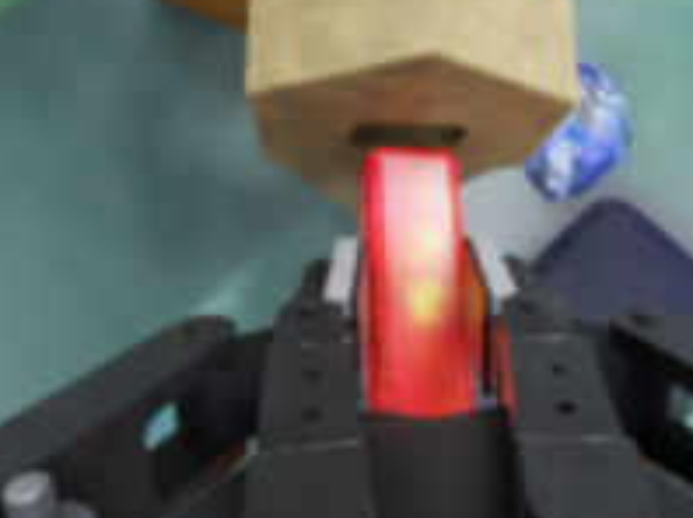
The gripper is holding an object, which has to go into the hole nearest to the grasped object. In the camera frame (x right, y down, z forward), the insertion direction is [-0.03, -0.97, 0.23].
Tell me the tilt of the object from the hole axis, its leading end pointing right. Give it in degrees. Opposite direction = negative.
-1
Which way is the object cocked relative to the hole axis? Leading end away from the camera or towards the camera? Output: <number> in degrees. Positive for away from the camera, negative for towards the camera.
1
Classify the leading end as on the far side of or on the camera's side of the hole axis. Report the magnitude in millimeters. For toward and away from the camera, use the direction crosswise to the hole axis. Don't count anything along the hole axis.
Can't tell exactly from this view: probably between 0 mm and 10 mm to the far side. I'd look again from closer, or from another side.
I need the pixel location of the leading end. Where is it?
(408, 151)
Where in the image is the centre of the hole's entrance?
(406, 136)
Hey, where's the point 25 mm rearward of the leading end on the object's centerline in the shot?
(412, 245)
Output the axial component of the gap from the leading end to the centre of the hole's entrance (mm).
2
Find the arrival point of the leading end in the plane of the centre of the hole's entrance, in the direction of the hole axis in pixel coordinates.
(408, 142)
